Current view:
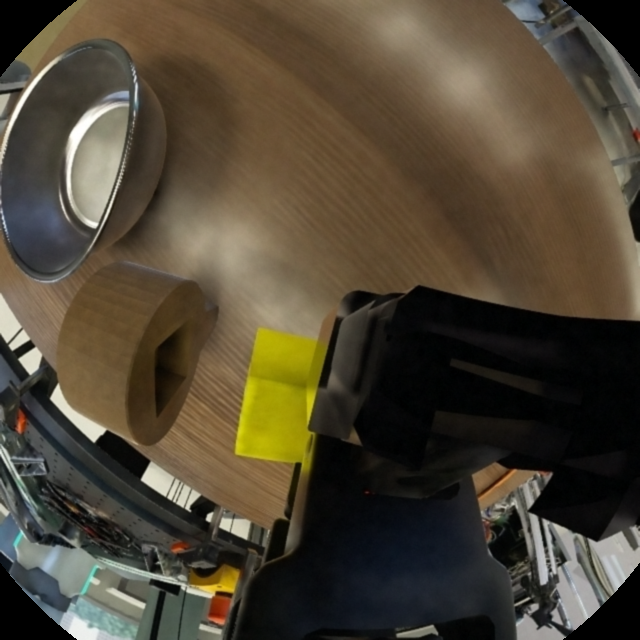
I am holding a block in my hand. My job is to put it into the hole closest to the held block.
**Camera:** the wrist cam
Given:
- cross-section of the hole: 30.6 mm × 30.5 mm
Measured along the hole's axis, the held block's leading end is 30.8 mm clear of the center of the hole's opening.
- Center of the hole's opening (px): (173, 365)
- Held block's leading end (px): (245, 388)
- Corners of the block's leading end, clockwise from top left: (258, 325), (233, 455), (243, 395), (247, 377)
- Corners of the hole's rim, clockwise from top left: (154, 349), (193, 315), (187, 376), (156, 419)
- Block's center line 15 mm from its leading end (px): (293, 398)
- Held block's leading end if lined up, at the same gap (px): (249, 390)
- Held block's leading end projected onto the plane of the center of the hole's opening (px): (155, 358)
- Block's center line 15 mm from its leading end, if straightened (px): (292, 402)

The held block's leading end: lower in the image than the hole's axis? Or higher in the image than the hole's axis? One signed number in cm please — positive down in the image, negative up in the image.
-0.02

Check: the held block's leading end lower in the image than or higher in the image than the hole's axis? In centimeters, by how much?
Higher, 0.02 cm

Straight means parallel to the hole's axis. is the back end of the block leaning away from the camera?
yes

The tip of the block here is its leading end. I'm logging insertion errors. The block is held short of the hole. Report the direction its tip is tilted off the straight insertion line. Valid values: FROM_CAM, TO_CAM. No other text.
TO_CAM

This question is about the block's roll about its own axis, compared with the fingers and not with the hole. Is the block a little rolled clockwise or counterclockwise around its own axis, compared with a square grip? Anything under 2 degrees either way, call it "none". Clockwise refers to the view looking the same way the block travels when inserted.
none

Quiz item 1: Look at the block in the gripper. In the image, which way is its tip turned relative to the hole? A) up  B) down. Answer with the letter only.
B

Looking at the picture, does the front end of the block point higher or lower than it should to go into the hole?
lower

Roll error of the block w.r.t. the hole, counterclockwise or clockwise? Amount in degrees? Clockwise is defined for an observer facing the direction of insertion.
Counterclockwise, 0.2 degrees

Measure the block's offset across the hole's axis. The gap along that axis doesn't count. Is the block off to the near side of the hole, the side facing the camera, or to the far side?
near

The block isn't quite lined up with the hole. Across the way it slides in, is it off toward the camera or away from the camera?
toward
